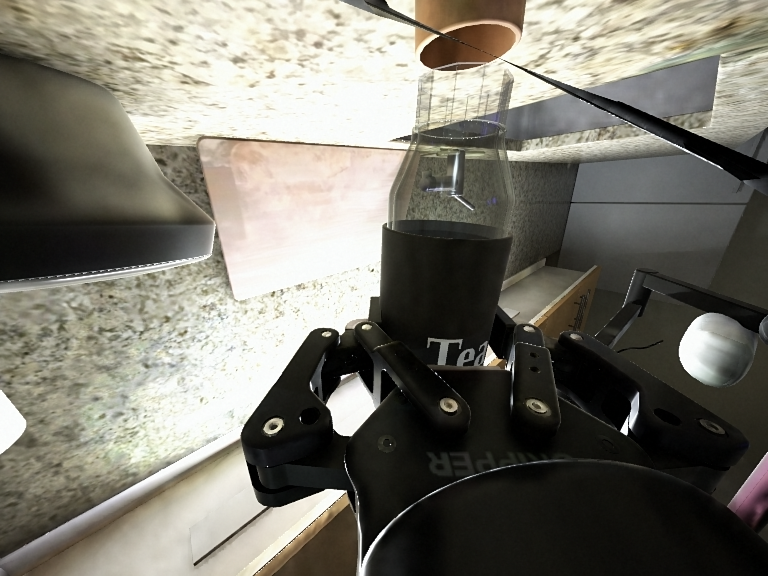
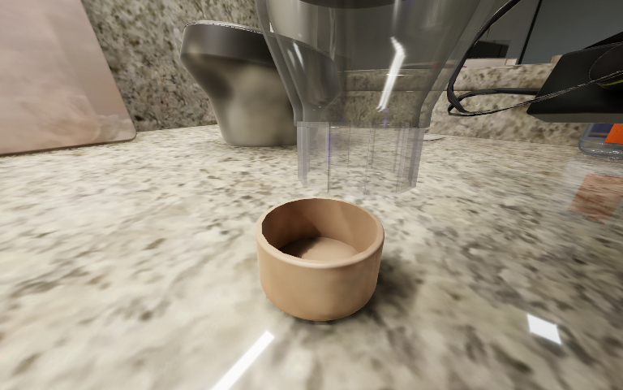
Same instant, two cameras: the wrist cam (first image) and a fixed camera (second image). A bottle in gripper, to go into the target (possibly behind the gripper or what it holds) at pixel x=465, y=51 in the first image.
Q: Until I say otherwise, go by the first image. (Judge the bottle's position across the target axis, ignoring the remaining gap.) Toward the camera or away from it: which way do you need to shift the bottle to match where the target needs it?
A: Away
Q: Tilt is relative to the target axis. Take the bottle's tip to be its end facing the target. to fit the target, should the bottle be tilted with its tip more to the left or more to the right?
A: left
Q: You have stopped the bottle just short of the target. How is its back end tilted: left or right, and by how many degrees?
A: Left, 5.1°
